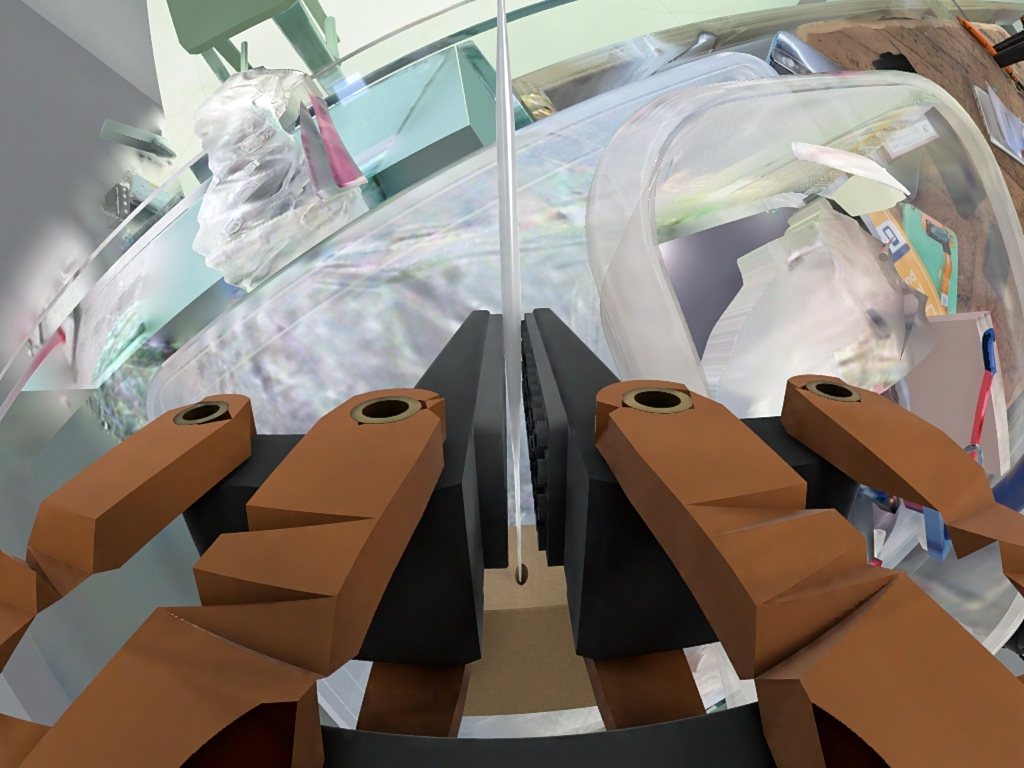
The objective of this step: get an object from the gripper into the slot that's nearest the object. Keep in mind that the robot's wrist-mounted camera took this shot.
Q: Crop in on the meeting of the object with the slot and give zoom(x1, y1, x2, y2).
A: zoom(450, 460, 630, 640)
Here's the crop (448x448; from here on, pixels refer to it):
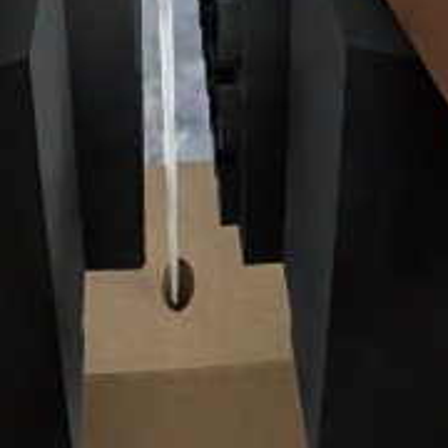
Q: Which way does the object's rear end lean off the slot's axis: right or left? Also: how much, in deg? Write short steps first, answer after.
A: Leading end at [174, 297]
20 mm back along its center line: [169, 119]
If it were straight, that would be at [164, 131]
The difference has a component of 5.4 px right
At about 10.54 px/mm, that's 5.4 / 10.54 = 0.5 mm
Its rear end leans asin(0.5 / 20) = 1° that way, so its leading end points left
Answer: Right, 1°
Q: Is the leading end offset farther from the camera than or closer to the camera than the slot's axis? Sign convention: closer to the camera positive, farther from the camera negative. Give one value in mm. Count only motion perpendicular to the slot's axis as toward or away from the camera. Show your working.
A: Leading end at [174, 297], slot at [178, 284]
Gap along the axis ≈ 0.5 mm
Pushed straight in, it lands at [175, 301]
Its miss has a component of 16.6 px closer to the camera
Scale that way ≈ 5.76 px/mm
Offset = 16.6 / 5.76 = 2.9 mm
Answer: 2.9
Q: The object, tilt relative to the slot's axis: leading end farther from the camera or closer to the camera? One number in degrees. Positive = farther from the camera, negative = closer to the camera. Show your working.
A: If it were straight, the object would be seen about 52° from end-on
It's seen about 60° from end-on
Its rear end leans 60 - 52 = 8° farther from the camera, so its leading end points closer to the camera
Answer: -8
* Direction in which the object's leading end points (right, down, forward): [0.03, 0.99, 0.11]
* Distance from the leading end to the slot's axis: 2.9 mm
